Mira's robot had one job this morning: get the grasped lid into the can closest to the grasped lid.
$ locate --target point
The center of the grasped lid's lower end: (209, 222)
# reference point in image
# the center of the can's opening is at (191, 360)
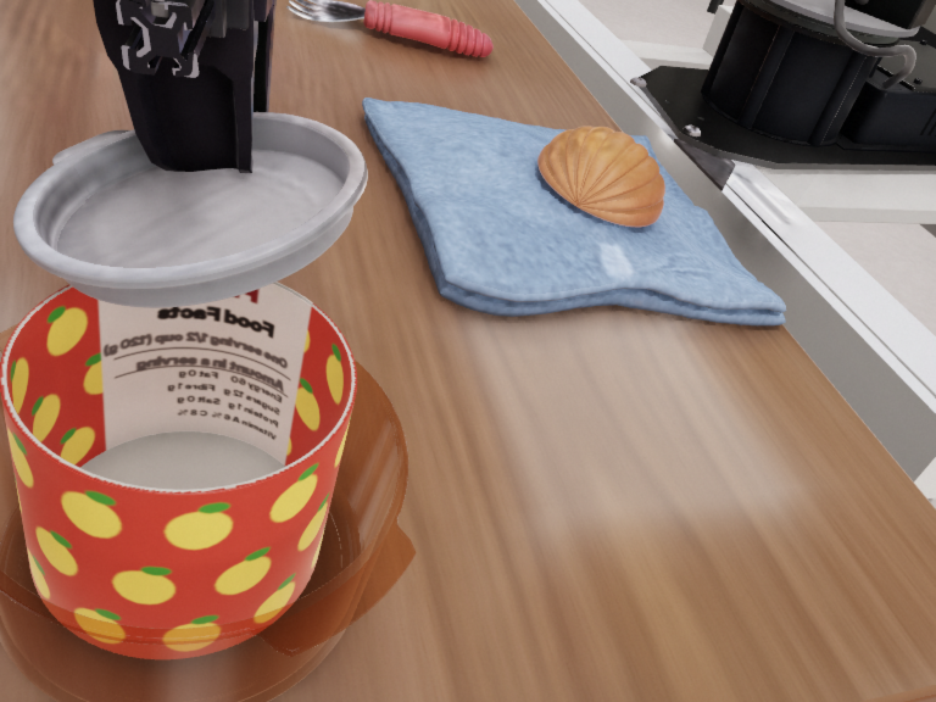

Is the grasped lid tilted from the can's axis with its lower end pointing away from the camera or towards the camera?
towards
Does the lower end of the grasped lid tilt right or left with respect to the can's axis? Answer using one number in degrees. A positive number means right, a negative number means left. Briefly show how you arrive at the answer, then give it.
Lower end at (209, 222)
10 mm back along its center line: (196, 177)
If it were straight, that would be at (211, 179)
The difference has a component of 15.5 px left
At about 5.39 px/mm, that's 15.5 / 5.39 = 2.9 mm
Its top leans asin(2.9 / 10) = 17° that way, so its lower end points right
Answer: +17
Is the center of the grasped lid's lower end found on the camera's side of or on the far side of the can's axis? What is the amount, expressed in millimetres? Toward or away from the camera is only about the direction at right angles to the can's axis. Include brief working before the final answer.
Lower end at (209, 222), can at (191, 360)
Gap along the axis ≈ 10.9 mm
Pushed straight in, it lands at (206, 264)
Its miss has a component of 96.2 px away from the camera
Scale that way ≈ 3.2 px/mm
Offset = 96.2 / 3.2 = 30.1 mm
Answer: 30.1 mm to the far side
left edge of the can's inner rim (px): (8, 353)
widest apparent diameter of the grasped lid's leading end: 304 px
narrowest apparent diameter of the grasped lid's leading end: 142 px
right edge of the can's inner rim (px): (352, 367)
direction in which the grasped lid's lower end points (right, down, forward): [0.04, 0.76, 0.65]
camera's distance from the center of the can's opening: 15.5 cm
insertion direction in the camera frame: [-0.25, 0.74, 0.63]
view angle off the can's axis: 47°
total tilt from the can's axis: 17°
